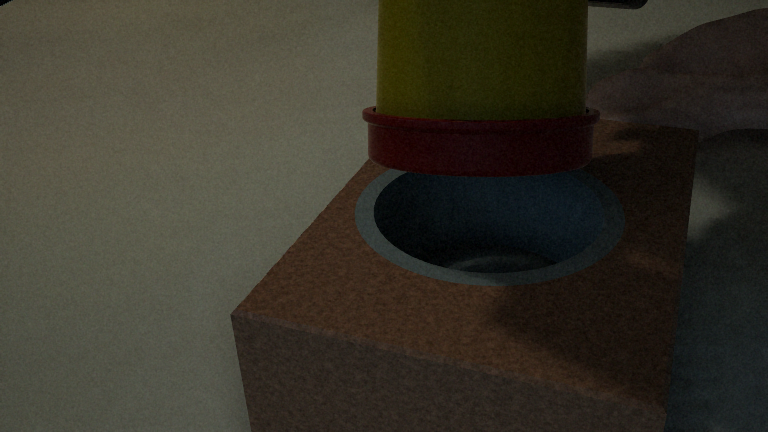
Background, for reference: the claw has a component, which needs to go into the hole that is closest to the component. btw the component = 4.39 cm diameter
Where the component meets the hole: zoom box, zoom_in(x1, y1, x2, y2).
zoom_in(280, 0, 690, 410)
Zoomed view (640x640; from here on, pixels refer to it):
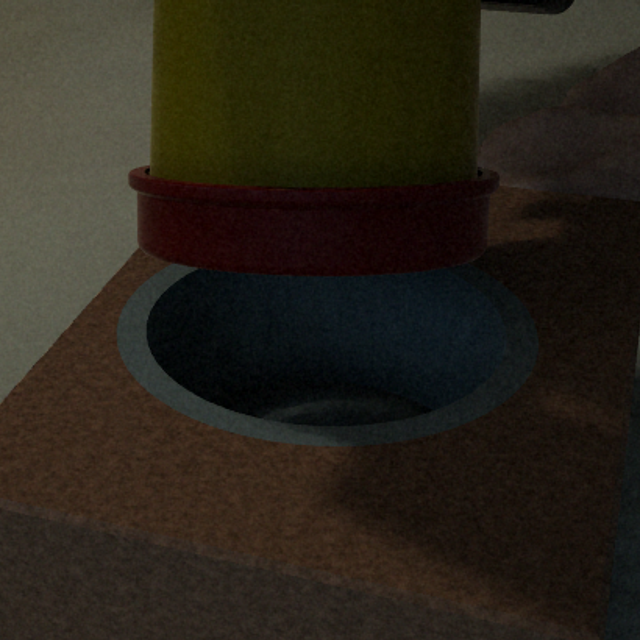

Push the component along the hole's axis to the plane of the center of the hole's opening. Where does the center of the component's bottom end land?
[307, 322]

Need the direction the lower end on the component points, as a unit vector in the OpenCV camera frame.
[0.00, 0.98, 0.22]

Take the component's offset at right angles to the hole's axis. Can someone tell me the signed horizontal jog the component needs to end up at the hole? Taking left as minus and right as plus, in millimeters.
+2.0 mm

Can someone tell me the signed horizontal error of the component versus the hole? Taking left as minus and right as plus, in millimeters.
-2.0 mm

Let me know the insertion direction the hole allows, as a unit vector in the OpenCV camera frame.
[0.04, 0.86, 0.51]

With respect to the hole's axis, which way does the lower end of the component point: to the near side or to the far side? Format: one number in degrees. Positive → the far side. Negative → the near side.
-18

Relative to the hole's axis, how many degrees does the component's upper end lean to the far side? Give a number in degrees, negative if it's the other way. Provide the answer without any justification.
18

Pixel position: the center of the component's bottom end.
[309, 248]

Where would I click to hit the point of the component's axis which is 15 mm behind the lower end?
[311, 124]

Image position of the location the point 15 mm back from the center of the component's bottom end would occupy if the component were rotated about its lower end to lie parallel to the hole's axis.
[311, 132]

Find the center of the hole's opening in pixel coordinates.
[323, 324]
